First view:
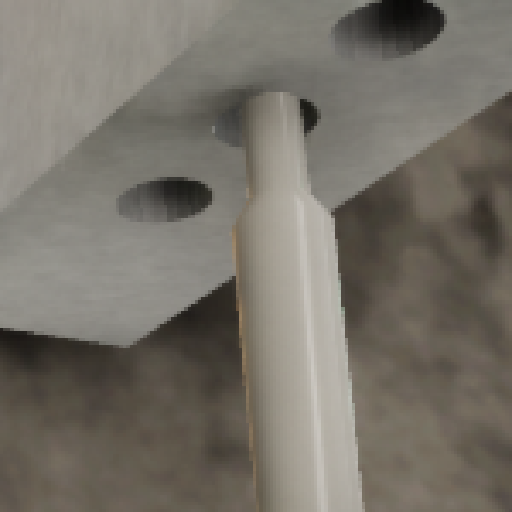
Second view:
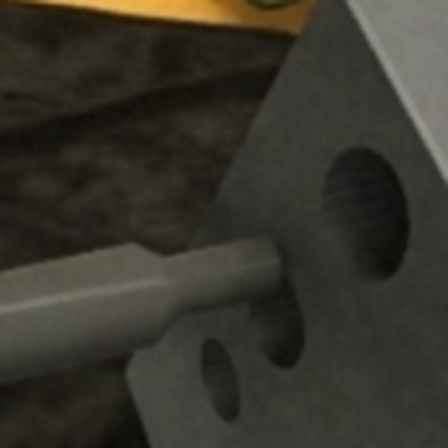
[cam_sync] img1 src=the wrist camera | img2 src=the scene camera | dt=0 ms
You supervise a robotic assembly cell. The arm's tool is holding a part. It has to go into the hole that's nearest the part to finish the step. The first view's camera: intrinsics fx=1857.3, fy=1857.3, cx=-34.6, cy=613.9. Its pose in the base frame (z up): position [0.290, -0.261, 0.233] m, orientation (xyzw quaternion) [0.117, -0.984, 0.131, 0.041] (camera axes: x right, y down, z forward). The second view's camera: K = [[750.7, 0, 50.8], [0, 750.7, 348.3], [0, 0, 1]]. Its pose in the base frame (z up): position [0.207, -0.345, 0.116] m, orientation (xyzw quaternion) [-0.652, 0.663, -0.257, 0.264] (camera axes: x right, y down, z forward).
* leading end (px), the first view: (270, 106)
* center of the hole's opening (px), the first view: (266, 123)
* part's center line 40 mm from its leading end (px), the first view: (306, 483)
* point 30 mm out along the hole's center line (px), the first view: (294, 391)
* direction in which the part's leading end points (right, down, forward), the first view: [-0.05, -0.97, 0.23]
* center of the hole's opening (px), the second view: (274, 317)
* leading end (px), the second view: (266, 266)
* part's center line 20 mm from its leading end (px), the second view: (71, 311)
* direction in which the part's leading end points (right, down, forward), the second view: [0.96, -0.23, 0.17]
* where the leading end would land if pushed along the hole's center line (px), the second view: (280, 263)
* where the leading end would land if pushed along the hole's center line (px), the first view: (268, 93)

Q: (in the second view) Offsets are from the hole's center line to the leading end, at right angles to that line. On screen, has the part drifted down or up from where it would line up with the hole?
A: Up

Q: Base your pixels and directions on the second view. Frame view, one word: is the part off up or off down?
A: up

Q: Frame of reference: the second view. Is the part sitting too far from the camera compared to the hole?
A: No

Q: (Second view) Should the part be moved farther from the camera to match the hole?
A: Yes

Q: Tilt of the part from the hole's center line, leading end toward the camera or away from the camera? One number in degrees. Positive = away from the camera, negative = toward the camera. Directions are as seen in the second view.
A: -1
